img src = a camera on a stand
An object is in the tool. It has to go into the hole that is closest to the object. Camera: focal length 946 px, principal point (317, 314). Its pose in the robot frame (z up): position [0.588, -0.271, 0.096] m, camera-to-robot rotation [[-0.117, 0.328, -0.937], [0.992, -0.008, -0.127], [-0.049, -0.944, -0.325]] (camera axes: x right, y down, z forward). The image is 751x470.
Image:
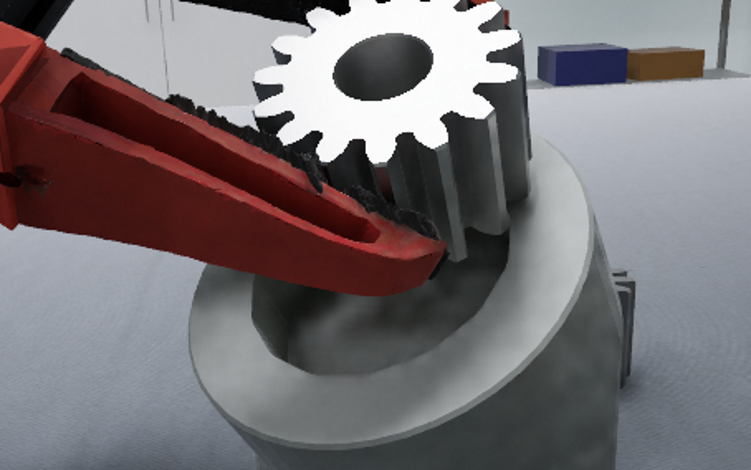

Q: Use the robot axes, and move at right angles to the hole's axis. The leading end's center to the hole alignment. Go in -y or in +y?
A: -y
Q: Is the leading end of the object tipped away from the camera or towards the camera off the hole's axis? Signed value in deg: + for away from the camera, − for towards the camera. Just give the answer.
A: 6.9
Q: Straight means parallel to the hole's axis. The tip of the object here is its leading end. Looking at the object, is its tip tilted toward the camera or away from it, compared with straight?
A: away
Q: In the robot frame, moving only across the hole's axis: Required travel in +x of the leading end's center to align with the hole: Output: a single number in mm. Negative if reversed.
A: 8.9
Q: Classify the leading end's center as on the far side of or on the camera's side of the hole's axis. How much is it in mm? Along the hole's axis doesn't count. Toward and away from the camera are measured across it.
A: 8.4 mm to the far side
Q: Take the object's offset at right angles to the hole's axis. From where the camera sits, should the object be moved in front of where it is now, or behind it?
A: in front
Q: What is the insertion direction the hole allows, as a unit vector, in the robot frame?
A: [-0.49, 0.30, -0.81]
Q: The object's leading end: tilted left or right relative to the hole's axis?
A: left
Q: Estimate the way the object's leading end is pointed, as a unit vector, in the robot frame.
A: [-0.56, 0.13, -0.82]
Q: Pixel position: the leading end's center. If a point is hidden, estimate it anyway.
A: (408, 180)
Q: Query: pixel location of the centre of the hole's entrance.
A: (374, 261)
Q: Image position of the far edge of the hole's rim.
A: (338, 184)
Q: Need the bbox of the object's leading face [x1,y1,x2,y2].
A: [291, 98, 531, 276]
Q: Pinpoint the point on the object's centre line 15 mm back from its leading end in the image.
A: (393, 116)
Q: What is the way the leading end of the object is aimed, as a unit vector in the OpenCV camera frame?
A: [0.23, 0.58, 0.78]
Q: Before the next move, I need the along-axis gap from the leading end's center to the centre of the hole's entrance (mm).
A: 5.5
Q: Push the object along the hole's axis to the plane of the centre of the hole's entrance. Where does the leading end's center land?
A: (418, 202)
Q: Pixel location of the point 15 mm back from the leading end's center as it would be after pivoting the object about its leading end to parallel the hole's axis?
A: (377, 115)
